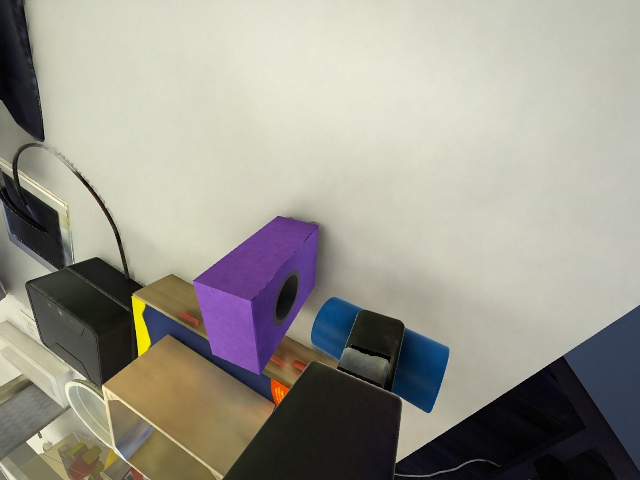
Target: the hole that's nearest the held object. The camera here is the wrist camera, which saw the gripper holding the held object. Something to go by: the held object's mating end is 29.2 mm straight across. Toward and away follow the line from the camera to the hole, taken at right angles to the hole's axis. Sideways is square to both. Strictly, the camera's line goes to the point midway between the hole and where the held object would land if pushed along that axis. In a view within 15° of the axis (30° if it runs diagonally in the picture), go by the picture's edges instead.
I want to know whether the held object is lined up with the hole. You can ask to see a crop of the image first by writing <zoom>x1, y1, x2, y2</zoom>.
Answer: <zoom>170, 120, 530, 480</zoom>
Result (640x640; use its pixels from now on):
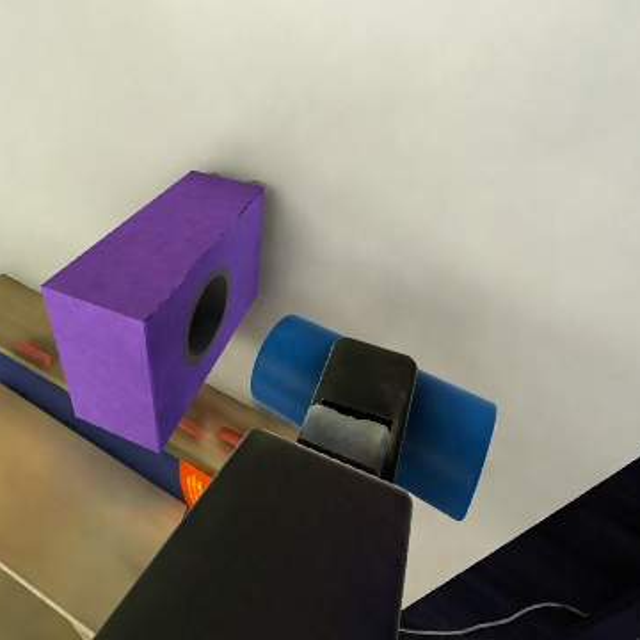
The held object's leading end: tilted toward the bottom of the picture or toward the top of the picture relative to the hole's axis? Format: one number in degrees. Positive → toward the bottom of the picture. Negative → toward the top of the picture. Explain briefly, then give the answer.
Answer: Leading end at (276, 355)
50 mm back along its center line: (437, 440)
If it were straight, that would be at (441, 413)
The difference has a component of 25.6 px toward the bottom of the picture
At about 3.93 px/mm, that's 25.6 / 3.93 = 6.5 mm
Its rear end leans asin(6.5 / 50) = 7° that way, so its leading end points toward the top of the picture
=> -7
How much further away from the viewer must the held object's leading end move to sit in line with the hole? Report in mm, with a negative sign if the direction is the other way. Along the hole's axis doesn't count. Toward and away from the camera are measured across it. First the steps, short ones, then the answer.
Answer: Leading end at (276, 355), hole at (209, 315)
Gap along the axis ≈ 32.8 mm
Pushed straight in, it lands at (184, 324)
Its miss has a component of 19.8 px toward the viewer
Scale that way ≈ 1.0 px/mm
Offset = 19.8 / 1.0 = 19.8 mm
=> 19.8
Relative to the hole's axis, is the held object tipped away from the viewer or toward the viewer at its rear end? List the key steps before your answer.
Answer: If it were straight, the held object would be seen about 80° from end-on
It's seen about 68° from end-on
Its rear end leans 80 - 68 = 12° toward the viewer, so its leading end points away from the viewer
=> Toward
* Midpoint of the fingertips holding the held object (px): (375, 390)
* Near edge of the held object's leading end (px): (258, 349)
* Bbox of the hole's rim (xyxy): [188, 275, 227, 356]
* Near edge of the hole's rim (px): (195, 309)
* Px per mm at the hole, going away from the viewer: 0.9
